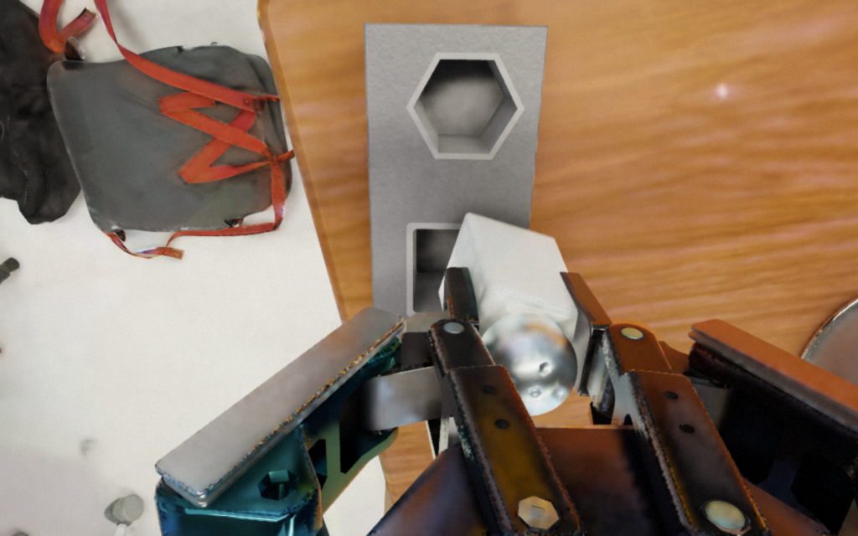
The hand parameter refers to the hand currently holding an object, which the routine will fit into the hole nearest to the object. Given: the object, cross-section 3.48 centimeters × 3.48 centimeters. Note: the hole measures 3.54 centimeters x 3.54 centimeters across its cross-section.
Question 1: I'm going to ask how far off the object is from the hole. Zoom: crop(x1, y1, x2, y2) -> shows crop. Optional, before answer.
crop(330, 90, 680, 440)
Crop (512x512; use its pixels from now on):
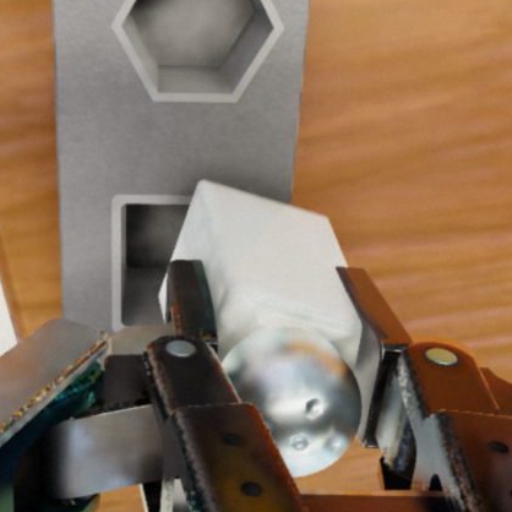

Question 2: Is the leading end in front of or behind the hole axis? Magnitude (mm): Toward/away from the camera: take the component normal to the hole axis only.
In front, 1.5 mm

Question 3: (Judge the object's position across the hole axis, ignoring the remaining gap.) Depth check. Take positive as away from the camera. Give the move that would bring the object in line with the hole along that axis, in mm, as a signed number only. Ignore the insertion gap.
+1.5

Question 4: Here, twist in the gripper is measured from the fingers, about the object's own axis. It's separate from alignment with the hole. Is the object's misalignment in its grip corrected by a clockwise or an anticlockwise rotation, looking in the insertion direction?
Anticlockwise

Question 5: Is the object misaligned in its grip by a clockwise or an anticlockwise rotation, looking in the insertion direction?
Clockwise

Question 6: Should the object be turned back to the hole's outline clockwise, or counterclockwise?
counterclockwise

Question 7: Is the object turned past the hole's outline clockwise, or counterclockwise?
clockwise

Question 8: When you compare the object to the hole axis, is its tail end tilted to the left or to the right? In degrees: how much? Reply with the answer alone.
Right, 1 degree

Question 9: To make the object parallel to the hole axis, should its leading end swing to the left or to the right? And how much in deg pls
Right, 1 degree
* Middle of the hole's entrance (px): x=188, y=268
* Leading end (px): x=241, y=257
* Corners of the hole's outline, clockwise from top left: x=121, y=203, x=260, y=205, x=250, y=328, x=120, y=325
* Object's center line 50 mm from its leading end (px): x=271, y=354
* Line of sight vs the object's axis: 24 degrees
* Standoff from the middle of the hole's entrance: 2.4 mm
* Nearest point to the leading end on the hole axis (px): x=188, y=271
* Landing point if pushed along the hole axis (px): x=240, y=253
